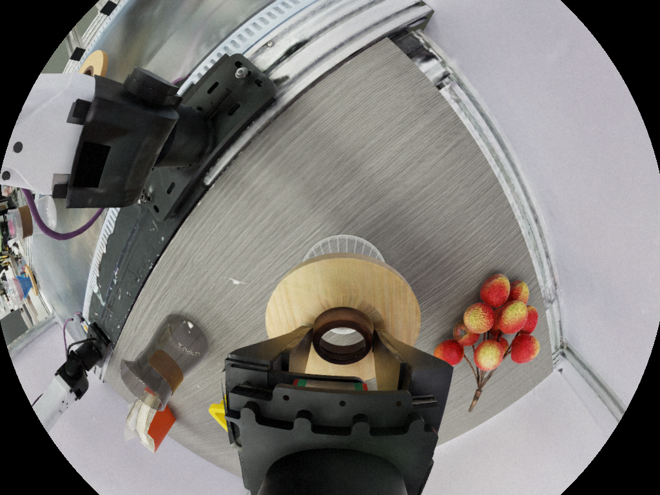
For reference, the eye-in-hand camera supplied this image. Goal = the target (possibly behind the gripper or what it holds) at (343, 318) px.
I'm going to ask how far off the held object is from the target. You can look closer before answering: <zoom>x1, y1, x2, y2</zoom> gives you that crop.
<zoom>230, 210, 450, 430</zoom>
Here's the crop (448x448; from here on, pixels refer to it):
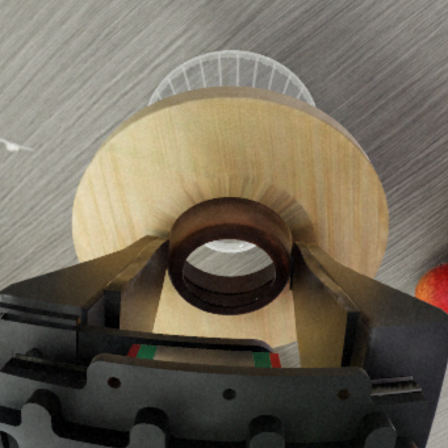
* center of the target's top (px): (231, 220)
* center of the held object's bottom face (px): (230, 231)
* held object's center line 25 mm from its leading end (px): (229, 271)
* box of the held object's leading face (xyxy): [80, 85, 380, 333]
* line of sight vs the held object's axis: 35 deg
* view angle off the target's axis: 35 deg
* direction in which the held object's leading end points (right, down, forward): [0.06, -0.29, 0.96]
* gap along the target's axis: 1.6 mm

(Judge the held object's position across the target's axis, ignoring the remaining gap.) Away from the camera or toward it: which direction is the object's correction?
Toward the camera.

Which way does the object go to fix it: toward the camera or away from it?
Toward the camera, 4.0 mm.

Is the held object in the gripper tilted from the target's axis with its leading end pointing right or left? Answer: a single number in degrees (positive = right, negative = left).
1

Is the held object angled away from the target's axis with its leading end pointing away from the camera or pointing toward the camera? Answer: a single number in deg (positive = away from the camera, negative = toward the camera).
1
